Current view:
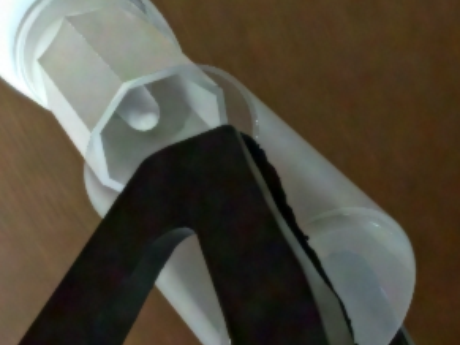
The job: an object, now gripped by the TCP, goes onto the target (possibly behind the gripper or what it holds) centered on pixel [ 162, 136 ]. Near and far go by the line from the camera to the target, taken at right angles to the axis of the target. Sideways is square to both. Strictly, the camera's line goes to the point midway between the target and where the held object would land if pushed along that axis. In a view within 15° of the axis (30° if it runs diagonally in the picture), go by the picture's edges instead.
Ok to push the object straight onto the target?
No. Swing the object's back end 4° toward the viewer, pivoting on its leading end. Then guide it straight on.

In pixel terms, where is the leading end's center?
(173, 152)

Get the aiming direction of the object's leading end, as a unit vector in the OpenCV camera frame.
[-0.46, -0.40, 0.80]

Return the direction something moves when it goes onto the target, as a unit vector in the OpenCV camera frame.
[-0.40, -0.37, 0.84]

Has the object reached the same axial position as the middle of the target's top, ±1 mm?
No

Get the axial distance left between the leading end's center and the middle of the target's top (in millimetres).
8.0 mm

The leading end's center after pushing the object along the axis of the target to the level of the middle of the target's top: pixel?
(156, 132)
